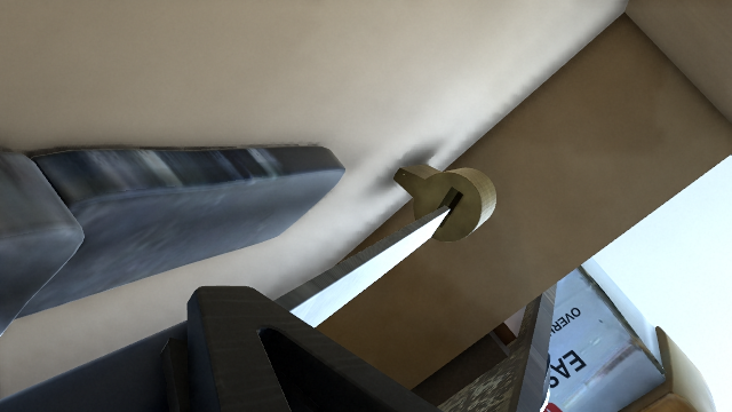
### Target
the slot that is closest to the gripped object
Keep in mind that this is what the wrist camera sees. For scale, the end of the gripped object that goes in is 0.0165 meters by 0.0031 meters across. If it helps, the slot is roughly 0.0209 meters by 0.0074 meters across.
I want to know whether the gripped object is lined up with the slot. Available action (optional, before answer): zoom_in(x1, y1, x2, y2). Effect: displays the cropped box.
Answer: zoom_in(360, 140, 510, 290)
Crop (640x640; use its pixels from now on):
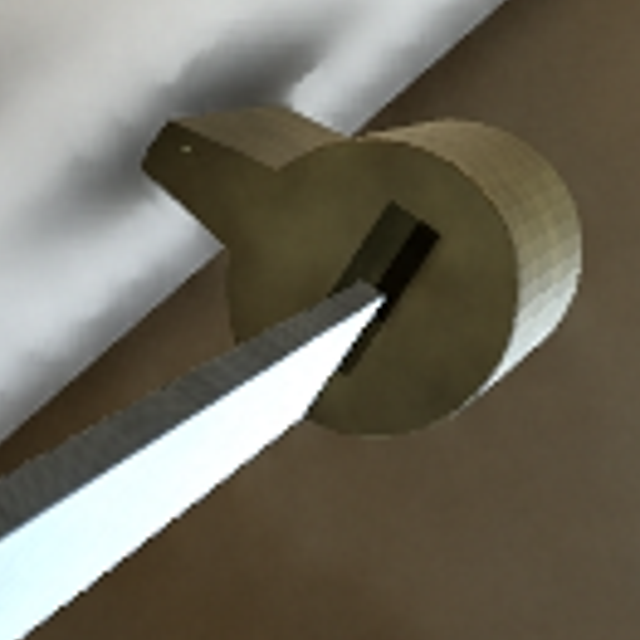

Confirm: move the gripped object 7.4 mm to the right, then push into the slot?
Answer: No. That move goes the wrong way. Shift the gripped object 7.4 mm to the left. Then guide it straight in.
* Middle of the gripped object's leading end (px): (330, 349)
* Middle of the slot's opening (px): (368, 289)
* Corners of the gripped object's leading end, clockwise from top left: (362, 278), (386, 295), (298, 419), (276, 403)
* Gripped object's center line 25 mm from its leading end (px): (271, 389)
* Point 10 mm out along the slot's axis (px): (351, 297)
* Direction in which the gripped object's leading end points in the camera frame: [0.33, -0.12, 0.94]

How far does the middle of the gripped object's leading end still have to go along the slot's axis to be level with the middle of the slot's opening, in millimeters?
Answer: Can't tell exactly when looking along the axis: probably 41 to 72 mm. A look from the side would settle it.
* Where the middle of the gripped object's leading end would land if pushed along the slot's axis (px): (430, 293)
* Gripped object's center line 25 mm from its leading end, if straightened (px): (269, 384)
